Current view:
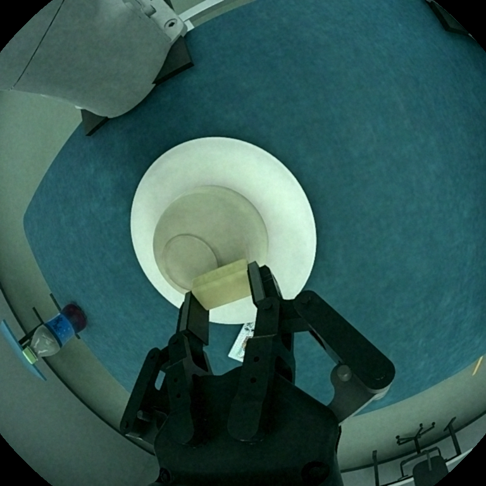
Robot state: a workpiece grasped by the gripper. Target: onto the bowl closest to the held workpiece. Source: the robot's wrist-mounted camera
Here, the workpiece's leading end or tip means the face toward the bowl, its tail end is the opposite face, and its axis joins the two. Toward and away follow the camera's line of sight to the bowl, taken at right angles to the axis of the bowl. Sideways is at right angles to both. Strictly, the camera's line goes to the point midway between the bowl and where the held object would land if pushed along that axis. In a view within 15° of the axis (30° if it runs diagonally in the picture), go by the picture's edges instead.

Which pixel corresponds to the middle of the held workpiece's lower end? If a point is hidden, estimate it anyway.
(224, 278)
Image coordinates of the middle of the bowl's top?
(188, 264)
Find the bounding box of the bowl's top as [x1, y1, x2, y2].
[162, 234, 218, 291]
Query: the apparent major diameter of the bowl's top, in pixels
62
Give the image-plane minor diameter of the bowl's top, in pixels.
50
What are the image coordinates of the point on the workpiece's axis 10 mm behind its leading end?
(225, 288)
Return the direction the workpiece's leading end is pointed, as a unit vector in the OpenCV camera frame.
[-0.13, -0.56, 0.82]
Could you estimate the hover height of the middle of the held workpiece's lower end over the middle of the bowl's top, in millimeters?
7.4
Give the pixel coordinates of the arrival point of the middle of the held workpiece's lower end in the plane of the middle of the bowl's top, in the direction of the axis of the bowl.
(227, 273)
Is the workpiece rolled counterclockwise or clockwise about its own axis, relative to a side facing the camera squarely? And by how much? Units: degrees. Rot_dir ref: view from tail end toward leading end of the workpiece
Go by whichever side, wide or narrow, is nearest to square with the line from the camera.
20.6 degrees counterclockwise
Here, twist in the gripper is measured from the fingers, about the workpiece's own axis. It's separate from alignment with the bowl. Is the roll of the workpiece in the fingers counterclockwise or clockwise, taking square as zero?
Clockwise
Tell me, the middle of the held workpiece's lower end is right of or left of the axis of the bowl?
Right
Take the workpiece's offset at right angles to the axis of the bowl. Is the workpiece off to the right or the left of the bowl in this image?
The right
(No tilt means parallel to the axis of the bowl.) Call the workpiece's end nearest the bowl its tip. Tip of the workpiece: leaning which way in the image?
Left
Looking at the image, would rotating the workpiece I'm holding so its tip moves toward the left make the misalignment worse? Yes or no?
Yes
